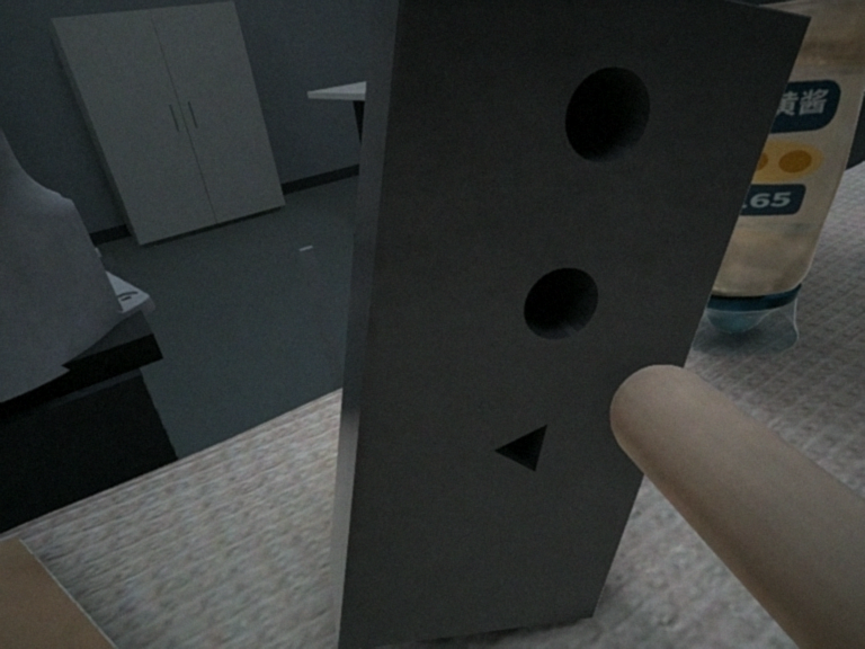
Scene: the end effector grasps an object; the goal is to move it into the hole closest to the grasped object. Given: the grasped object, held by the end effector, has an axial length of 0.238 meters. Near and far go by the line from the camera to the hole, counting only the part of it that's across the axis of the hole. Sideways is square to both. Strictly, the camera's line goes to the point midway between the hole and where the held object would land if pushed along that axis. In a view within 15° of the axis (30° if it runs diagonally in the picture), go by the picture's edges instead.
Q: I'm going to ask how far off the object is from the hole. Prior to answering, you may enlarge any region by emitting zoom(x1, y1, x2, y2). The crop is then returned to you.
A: zoom(465, 200, 865, 600)
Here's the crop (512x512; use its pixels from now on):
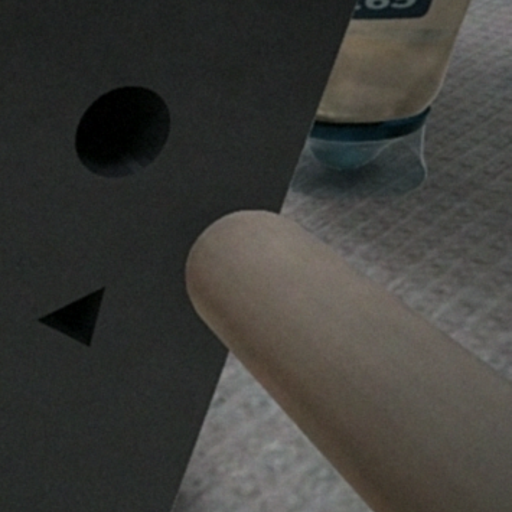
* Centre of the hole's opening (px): (123, 133)
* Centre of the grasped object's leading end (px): (227, 252)
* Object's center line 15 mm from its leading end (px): (311, 326)
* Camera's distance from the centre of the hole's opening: 11.6 cm
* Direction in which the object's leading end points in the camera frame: [-0.23, -0.38, 0.89]
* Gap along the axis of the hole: 32.4 mm
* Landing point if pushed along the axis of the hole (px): (113, 141)
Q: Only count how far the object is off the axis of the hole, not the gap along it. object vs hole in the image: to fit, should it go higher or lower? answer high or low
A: high
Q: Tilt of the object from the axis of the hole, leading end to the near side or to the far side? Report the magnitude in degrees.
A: Far side, 2°
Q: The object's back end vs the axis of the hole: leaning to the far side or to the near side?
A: Near side
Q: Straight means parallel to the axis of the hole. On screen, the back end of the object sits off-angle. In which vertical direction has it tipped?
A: Up
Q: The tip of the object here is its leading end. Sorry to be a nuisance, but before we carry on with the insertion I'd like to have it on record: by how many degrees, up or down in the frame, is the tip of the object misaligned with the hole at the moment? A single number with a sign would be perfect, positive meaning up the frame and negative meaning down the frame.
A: -2°
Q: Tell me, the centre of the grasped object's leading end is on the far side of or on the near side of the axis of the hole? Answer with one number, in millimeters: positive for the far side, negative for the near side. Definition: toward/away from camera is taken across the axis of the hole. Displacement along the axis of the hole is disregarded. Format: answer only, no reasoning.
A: -0.3
